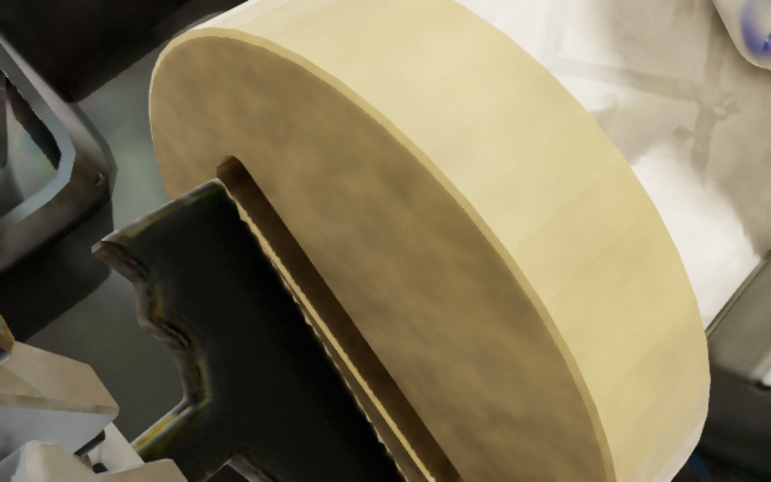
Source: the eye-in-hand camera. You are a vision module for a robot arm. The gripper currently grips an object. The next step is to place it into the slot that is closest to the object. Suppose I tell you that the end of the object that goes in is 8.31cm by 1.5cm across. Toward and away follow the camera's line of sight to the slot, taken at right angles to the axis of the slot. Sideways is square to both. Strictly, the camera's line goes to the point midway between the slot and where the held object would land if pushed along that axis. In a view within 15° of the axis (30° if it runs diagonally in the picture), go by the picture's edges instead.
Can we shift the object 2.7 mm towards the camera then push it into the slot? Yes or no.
No. Tilt the object's back end 5° away from the camera, pivoting on its leading end. Twist it 6° counterclockwise, as seen from its back end. Then make that move, and guide it straight in.
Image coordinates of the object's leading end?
(319,350)
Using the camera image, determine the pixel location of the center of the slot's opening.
(340,330)
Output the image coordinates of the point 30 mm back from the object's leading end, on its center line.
(204,442)
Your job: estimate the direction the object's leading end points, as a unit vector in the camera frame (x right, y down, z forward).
[0.67, -0.50, 0.54]
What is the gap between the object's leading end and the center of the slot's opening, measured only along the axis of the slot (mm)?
5.3 mm
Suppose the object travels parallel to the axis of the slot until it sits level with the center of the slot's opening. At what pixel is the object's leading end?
(338,335)
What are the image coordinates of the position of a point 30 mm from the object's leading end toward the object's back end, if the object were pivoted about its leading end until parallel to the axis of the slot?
(201,444)
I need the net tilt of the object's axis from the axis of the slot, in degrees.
5°
